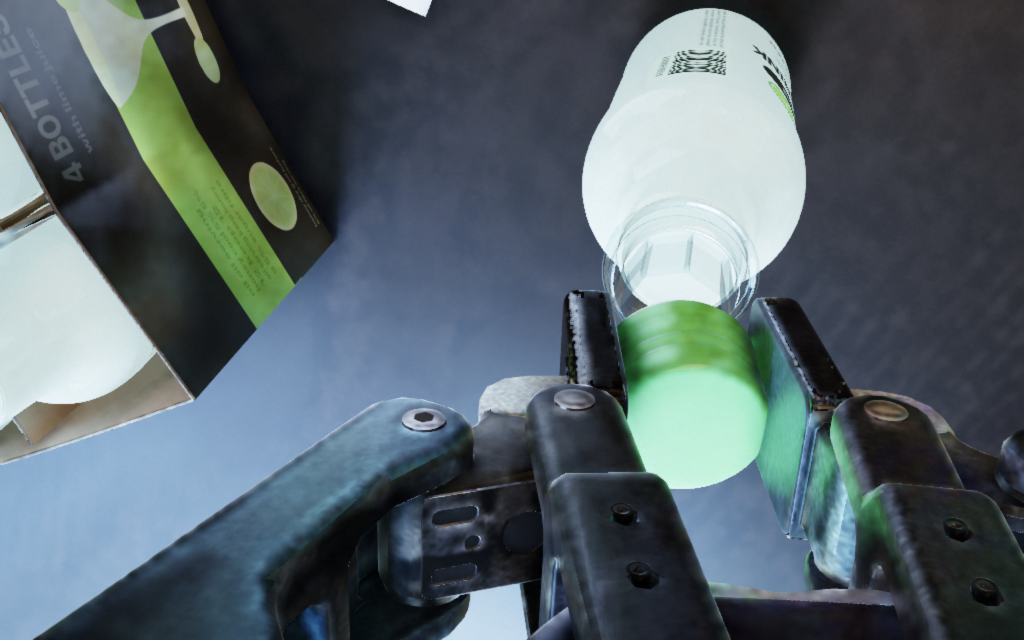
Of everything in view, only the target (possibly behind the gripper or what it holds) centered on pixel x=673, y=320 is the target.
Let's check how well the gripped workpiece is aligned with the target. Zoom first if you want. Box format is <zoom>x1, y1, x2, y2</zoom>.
<zoom>490, 150, 790, 450</zoom>
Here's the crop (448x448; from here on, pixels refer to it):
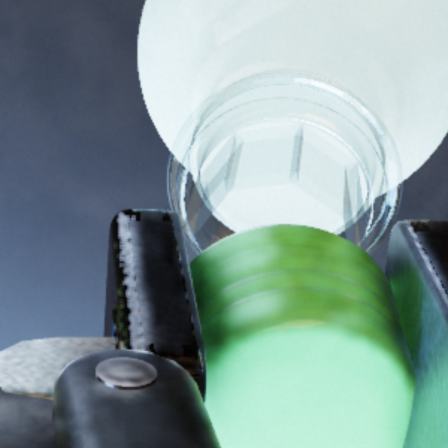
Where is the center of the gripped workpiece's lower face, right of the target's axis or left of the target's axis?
Right
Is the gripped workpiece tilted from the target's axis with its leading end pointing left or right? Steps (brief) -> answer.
Leading end at [276, 316]
10 mm back along its center line: [286, 372]
If it were straight, that would be at [270, 361]
The difference has a component of 17.4 px right
At about 9.72 px/mm, that's 17.4 / 9.72 = 1.8 mm
Its rear end leans asin(1.8 / 10) = 10° that way, so its leading end points left
Answer: Left
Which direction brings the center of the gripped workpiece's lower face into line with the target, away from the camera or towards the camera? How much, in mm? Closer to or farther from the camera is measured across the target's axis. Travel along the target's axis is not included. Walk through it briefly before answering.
Leading end at [276, 316], target at [273, 254]
Gap along the axis ≈ 3.2 mm
Pushed straight on, it lands at [278, 303]
Its miss has a component of 48.7 px away from the camera
Scale that way ≈ 8.08 px/mm
Offset = 48.7 / 8.08 = 6.0 mm
Answer: 6.0 mm towards
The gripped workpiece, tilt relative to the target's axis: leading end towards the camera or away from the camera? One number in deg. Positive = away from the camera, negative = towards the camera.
-7
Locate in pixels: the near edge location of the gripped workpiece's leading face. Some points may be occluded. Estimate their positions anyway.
[292, 218]
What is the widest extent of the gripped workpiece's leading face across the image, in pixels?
235
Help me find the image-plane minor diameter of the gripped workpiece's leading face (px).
187
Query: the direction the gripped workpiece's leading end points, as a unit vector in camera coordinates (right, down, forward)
[0.02, -0.55, 0.83]
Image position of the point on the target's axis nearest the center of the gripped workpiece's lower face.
[271, 266]
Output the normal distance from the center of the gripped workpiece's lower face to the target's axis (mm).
6.2
